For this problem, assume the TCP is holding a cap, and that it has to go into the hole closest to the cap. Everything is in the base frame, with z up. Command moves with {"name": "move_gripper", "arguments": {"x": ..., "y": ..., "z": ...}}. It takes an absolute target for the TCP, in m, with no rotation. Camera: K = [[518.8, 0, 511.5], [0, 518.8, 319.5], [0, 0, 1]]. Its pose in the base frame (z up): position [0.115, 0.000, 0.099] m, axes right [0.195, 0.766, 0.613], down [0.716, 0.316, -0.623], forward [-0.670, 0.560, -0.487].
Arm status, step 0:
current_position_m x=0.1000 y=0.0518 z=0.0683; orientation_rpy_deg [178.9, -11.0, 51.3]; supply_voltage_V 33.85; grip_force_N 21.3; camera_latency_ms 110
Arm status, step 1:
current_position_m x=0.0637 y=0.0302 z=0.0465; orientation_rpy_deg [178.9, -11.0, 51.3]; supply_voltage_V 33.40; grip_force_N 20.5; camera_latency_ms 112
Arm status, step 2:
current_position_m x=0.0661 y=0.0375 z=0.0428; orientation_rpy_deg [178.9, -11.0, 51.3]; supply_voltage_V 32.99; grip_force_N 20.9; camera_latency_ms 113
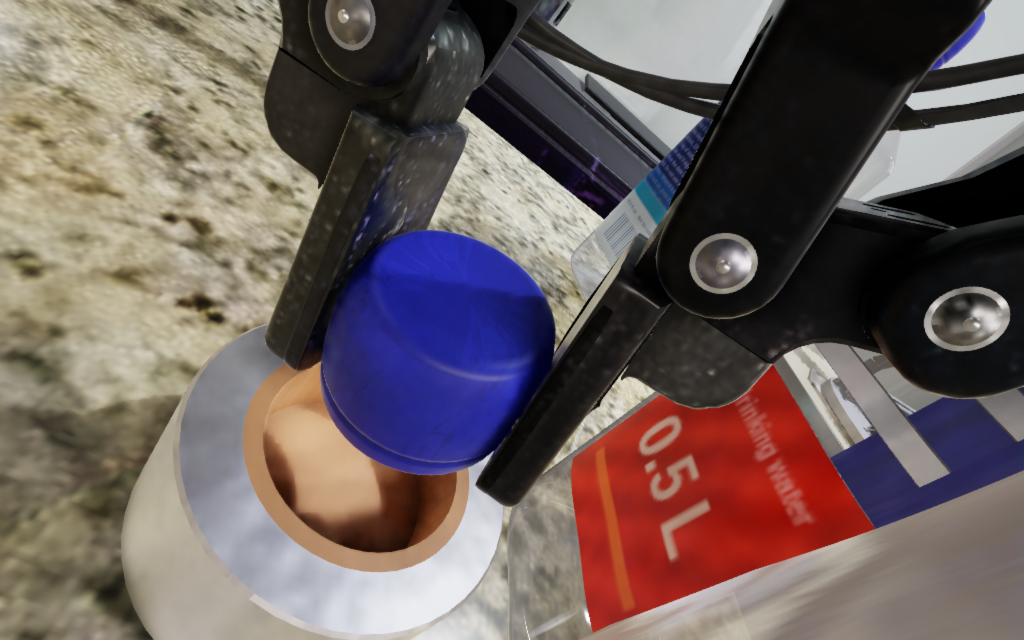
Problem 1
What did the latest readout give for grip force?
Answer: 20.9 N

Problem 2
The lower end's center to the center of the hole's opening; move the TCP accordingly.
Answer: {"name": "move_gripper", "arguments": {"x": 0.0680, "y": 0.0369, "z": 0.0280}}
